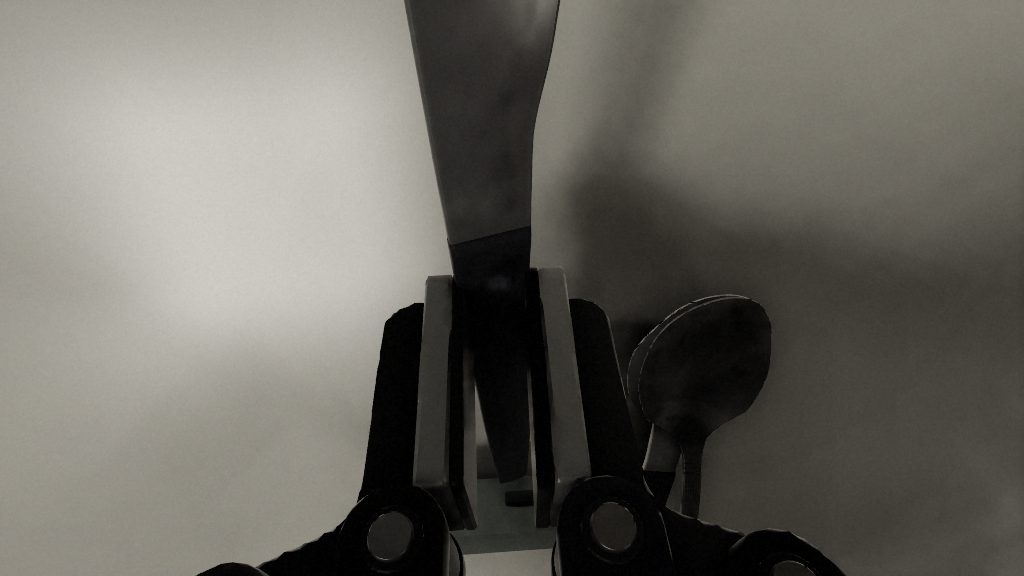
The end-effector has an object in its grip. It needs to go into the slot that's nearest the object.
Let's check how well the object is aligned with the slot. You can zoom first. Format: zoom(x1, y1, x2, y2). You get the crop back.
zoom(460, 430, 570, 540)
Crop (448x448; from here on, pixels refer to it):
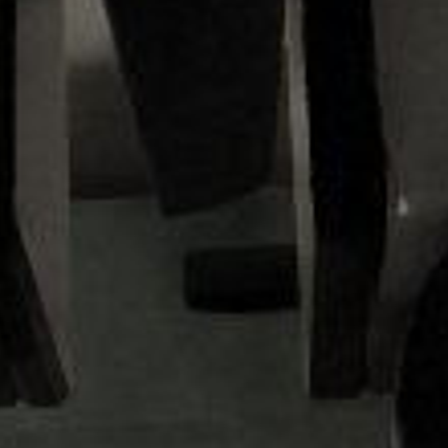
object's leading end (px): [213, 189]
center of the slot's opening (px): [256, 278]
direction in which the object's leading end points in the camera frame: [0.03, 0.64, 0.76]
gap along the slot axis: 0.9 mm
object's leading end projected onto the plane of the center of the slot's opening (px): [214, 193]
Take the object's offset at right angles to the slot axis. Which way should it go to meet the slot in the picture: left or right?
Right
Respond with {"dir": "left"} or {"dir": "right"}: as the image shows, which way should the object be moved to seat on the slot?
{"dir": "right"}
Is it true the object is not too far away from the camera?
No
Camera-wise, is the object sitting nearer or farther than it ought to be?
farther
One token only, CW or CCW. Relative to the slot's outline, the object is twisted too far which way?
CCW
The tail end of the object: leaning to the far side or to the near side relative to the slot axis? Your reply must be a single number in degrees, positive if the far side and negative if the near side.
0
